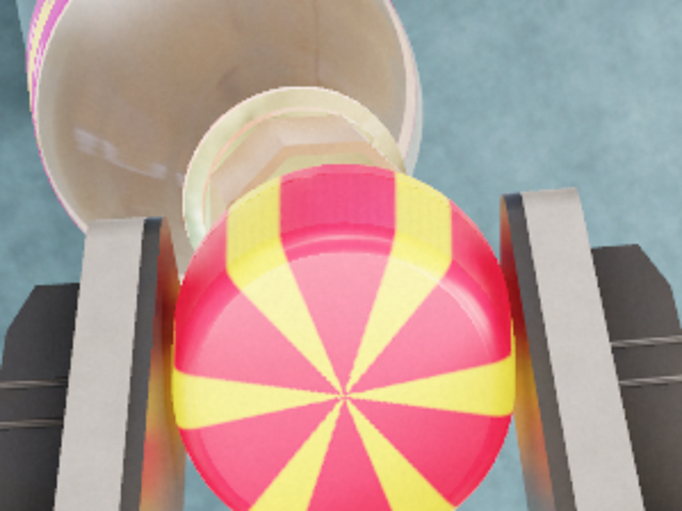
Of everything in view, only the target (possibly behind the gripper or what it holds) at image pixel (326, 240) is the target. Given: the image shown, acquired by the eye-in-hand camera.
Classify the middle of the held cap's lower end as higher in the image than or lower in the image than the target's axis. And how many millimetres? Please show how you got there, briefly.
Leading end at (344, 324), target at (326, 240)
Gap along the axis ≈ 45.8 mm
Pushed straight on, it lands at (263, 197)
Its miss has a component of 46.5 px up in the image
Scale that way ≈ 7.96 px/mm
Offset = 46.5 / 7.96 = 5.8 mm
So: 5.8 mm higher
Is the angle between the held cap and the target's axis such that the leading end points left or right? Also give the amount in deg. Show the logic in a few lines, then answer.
Leading end at (344, 324)
10 mm back along its center line: (343, 362)
If it were straight, that would be at (367, 361)
The difference has a component of 23.4 px left
At about 10.95 px/mm, that's 23.4 / 10.95 = 2.1 mm
Its tail end leans asin(2.1 / 10) = 12° that way, so its leading end points right
So: 12° right
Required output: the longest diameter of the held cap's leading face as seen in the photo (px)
333
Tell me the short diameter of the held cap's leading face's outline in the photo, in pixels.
316
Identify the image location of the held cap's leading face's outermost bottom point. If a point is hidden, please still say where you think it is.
(344, 480)
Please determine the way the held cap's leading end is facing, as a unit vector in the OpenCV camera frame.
[-0.02, -0.17, 0.98]
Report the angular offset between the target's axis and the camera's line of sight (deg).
20
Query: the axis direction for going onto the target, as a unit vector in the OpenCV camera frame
[-0.23, -0.17, 0.96]
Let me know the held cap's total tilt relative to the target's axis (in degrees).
12
